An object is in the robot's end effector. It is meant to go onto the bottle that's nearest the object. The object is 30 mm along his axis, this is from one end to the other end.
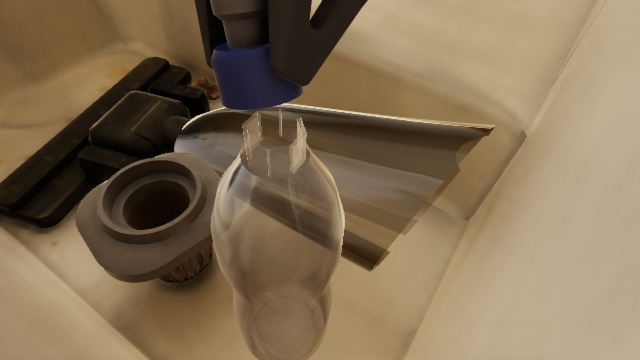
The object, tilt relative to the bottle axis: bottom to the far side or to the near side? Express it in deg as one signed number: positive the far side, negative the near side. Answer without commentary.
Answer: -20
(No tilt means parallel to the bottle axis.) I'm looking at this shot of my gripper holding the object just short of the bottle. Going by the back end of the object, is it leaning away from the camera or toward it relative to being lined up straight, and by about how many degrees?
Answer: Away from the camera, 20°
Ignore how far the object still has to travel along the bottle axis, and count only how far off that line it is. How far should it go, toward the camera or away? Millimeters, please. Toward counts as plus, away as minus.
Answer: +7.4 mm
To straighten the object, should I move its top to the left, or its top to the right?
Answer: Top to the right
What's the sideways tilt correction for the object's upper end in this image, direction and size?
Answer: Right, 7°
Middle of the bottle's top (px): (274, 128)
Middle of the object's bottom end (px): (262, 95)
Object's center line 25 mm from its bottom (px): (246, 9)
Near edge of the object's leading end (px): (261, 108)
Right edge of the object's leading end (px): (303, 88)
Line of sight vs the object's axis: 74°
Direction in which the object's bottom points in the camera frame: [0.11, 0.85, 0.51]
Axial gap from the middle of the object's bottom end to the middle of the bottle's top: 7.9 mm
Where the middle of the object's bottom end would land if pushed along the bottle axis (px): (264, 114)
